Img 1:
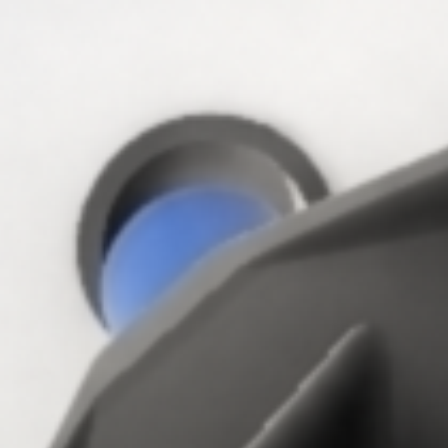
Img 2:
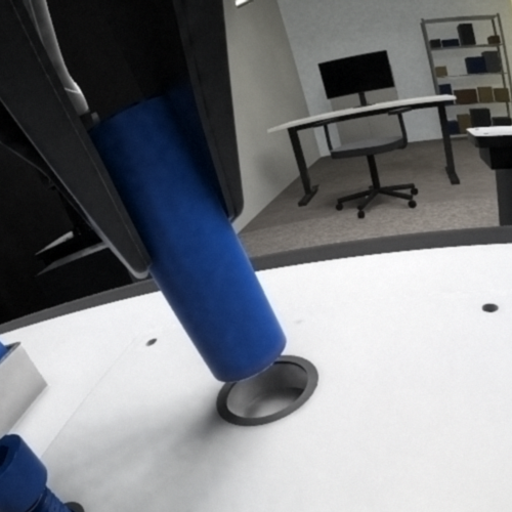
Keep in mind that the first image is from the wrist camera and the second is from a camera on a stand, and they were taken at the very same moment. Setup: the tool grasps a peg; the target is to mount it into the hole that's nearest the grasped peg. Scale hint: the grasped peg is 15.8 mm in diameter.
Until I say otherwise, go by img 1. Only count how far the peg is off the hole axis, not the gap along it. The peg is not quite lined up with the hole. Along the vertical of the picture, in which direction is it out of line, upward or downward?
Downward

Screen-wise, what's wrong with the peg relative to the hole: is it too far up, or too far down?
It's too far down on the screen.

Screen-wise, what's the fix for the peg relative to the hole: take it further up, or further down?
Take it further up on the screen.

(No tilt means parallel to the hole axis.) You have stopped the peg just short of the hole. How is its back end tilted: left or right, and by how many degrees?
Right, 2°

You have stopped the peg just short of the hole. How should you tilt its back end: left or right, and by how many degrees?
Left, 2°

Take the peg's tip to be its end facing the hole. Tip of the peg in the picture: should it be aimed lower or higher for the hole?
lower

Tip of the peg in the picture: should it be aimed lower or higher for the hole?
lower

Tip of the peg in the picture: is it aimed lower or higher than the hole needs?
higher

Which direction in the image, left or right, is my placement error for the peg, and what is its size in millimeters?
Left, 1 mm
